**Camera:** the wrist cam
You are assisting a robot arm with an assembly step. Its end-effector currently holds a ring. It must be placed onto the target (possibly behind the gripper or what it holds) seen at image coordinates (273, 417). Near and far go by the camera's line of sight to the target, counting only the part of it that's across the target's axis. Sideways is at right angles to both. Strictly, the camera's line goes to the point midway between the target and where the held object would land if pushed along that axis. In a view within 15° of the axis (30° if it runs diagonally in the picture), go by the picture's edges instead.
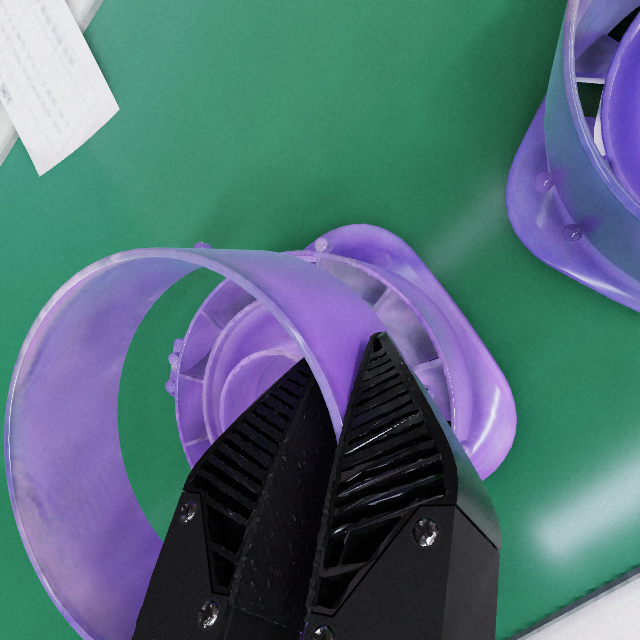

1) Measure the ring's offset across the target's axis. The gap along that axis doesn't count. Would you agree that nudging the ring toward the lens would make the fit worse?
No
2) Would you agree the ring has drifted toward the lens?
No
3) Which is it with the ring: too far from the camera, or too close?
Too far from the camera, 6 mm.
